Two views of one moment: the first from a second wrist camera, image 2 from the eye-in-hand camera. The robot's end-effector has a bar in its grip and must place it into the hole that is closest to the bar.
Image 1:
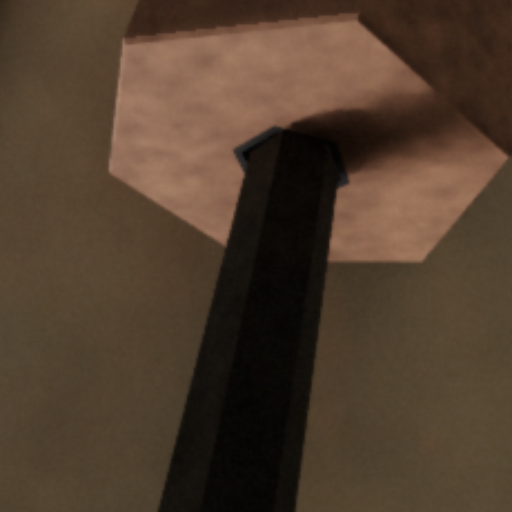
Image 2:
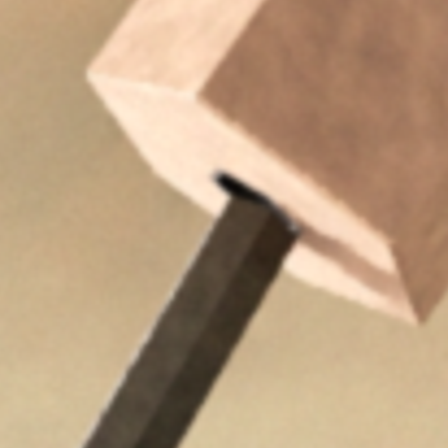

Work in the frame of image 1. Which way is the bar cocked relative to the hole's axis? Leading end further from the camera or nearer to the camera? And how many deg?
10.4° further
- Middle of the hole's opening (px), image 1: (291, 166)
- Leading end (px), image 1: (294, 165)
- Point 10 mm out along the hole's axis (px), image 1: (276, 239)
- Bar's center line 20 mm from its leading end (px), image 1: (266, 310)
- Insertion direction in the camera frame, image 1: [0.19, -0.79, 0.58]
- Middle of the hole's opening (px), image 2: (255, 204)
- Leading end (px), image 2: (259, 222)
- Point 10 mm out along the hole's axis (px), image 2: (205, 274)
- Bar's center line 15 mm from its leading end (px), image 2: (195, 332)
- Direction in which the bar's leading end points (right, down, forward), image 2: [0.49, -0.85, 0.18]
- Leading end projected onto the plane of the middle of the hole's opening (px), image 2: (269, 208)
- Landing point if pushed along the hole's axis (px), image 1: (297, 151)
